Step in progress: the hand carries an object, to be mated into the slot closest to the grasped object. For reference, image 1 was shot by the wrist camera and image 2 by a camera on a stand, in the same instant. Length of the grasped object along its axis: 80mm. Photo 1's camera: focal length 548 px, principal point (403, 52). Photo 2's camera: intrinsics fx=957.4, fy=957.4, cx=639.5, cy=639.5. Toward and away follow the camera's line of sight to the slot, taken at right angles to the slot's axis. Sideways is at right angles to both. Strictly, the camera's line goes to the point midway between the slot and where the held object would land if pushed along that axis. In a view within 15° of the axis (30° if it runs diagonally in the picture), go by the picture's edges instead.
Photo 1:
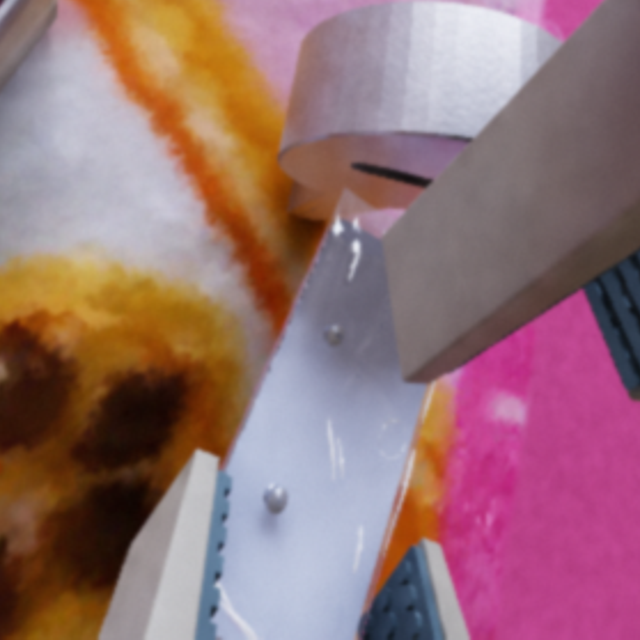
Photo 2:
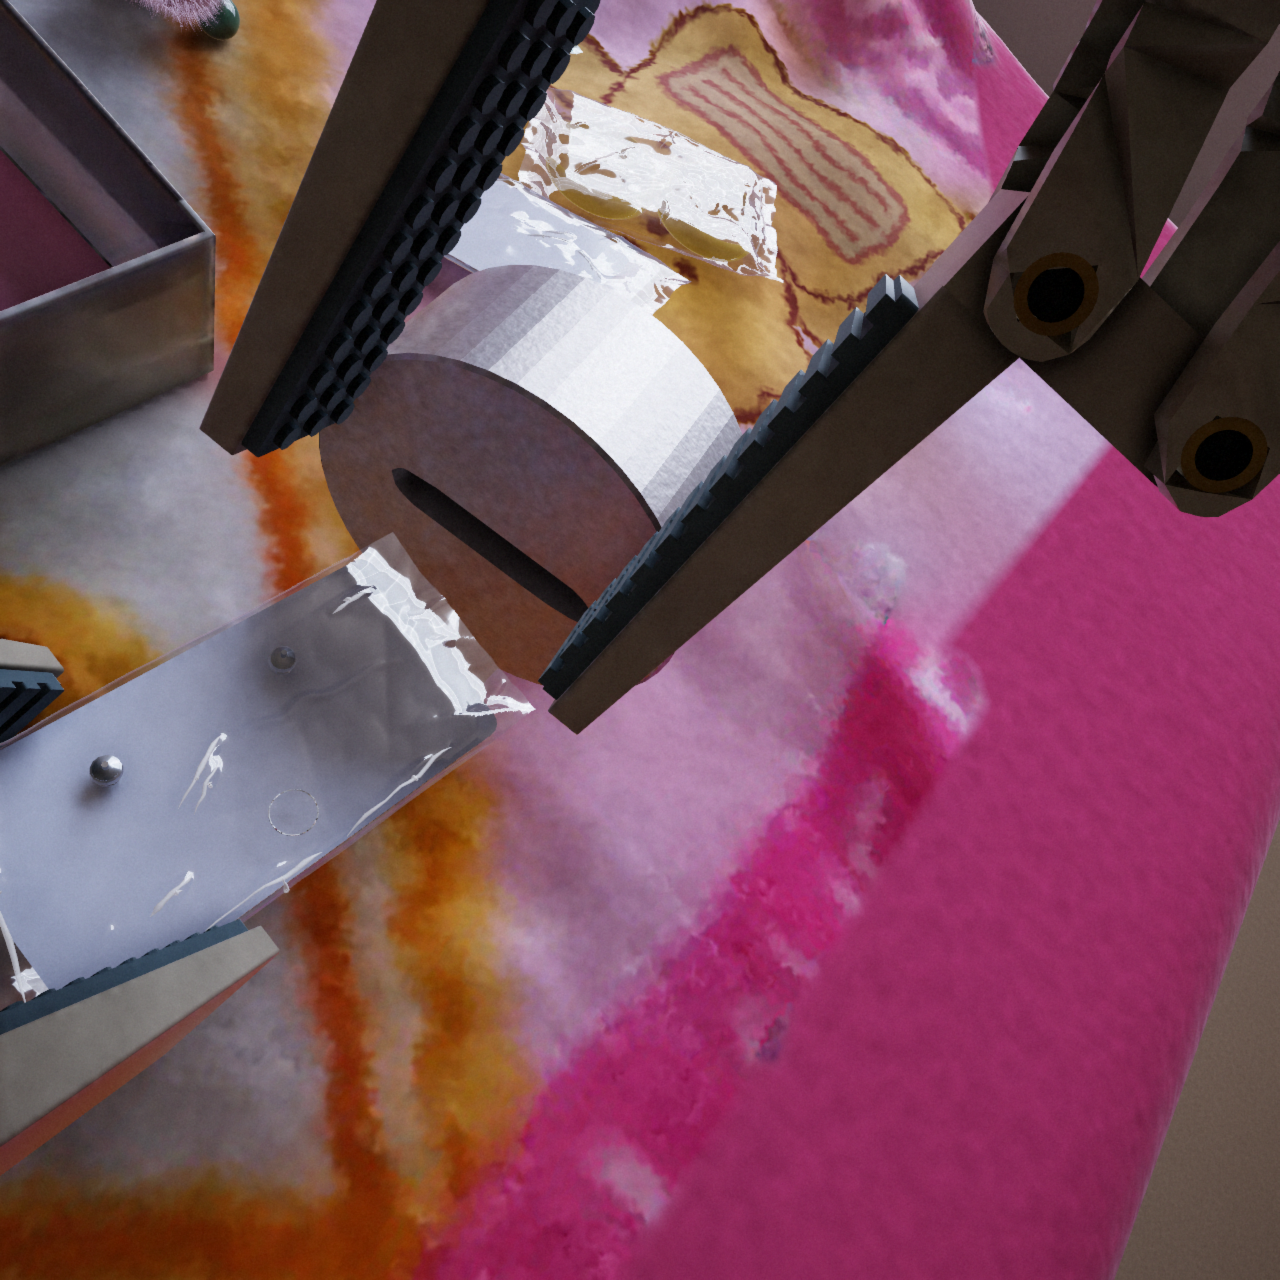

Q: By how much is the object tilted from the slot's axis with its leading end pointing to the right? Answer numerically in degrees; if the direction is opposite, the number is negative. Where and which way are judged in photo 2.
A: 17
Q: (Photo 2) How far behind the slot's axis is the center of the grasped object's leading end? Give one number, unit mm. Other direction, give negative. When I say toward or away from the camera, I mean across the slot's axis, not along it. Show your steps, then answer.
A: Photo 2: leading end at (463, 620), slot at (492, 547)
Photo 1: leading end at (408, 225), slot at (426, 183)
Let g be the gap along the axis, d the offset away from photo 2's camera, and s the offset to the right in photo 2
s ≈ 4.1 mm
In photo 2 it looks 12.2 mm out along the axis: 0.82 g + 0.57 d - 0.01 s = 12.2
In photo 1 it looks -3.6 mm across the axis (right is positive): -0.65 d + 0.76 s = -3.6
Solving: g = 7.7 mm, d = 10.3 mm
Final answer: 10.3
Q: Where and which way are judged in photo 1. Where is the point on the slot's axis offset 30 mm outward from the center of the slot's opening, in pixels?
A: (415, 330)
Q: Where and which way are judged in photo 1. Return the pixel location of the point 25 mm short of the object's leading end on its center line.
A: (368, 334)
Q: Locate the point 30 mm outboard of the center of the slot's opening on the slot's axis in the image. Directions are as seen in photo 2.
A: (378, 678)
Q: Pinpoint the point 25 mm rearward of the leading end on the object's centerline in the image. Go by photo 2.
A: (334, 699)
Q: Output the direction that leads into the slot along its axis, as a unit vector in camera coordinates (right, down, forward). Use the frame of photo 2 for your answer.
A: [0.45, -0.68, 0.58]
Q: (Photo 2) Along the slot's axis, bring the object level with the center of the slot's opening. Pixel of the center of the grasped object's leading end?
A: (489, 589)
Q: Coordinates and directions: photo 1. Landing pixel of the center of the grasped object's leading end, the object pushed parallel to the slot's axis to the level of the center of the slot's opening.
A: (411, 192)
